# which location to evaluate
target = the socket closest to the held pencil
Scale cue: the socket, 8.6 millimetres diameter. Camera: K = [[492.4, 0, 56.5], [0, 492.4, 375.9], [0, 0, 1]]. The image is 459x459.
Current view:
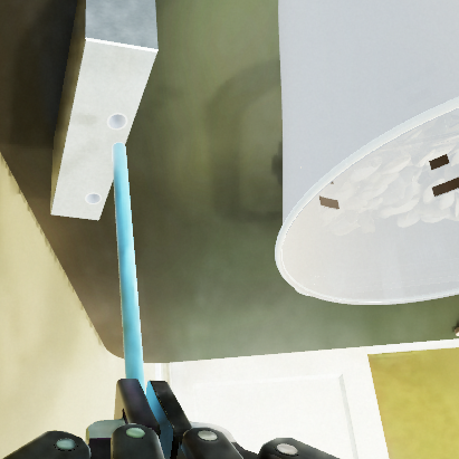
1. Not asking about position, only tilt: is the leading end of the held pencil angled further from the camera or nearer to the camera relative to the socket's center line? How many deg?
7° further
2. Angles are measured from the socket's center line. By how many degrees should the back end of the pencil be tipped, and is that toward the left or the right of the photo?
2°, toward the left.
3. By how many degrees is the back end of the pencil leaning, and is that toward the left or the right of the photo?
2°, toward the right.
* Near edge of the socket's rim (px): (117, 114)
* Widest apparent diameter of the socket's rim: 17 px
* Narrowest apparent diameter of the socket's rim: 14 px
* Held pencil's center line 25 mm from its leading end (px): (121, 182)
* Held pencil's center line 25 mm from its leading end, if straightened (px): (119, 188)
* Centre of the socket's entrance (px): (117, 121)
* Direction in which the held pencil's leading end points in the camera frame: [0.01, -0.88, 0.47]
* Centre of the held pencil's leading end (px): (118, 147)
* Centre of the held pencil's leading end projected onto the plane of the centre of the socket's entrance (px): (118, 121)
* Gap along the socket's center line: 16.6 mm
